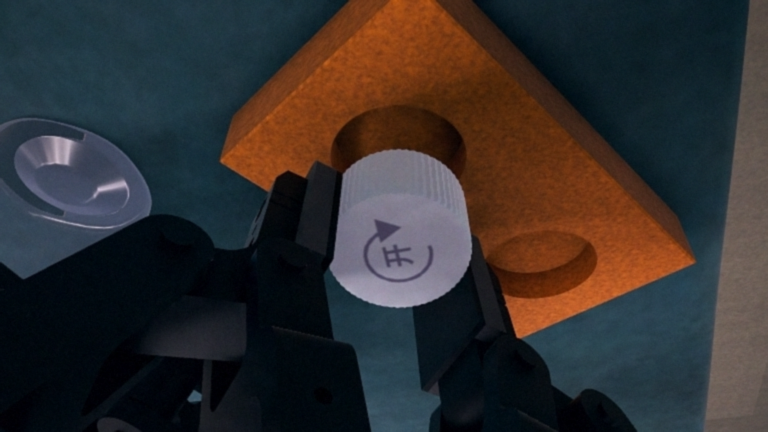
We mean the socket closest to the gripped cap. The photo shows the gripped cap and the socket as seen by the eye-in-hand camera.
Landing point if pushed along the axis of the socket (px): [398, 148]
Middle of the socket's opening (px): [398, 160]
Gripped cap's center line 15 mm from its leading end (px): [398, 245]
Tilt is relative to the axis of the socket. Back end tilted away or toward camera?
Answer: toward
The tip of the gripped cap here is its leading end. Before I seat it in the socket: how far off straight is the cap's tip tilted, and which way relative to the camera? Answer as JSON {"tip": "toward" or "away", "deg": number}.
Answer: {"tip": "away", "deg": 14}
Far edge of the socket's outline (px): [398, 206]
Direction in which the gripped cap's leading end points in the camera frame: [0.02, -0.55, 0.83]
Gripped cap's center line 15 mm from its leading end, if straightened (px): [397, 257]
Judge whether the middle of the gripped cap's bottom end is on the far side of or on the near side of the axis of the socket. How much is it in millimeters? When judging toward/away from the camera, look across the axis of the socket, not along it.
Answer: Near side, 4.0 mm
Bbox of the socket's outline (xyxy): [330, 105, 466, 206]
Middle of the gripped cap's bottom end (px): [398, 208]
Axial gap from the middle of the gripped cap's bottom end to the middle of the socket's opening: 21.2 mm
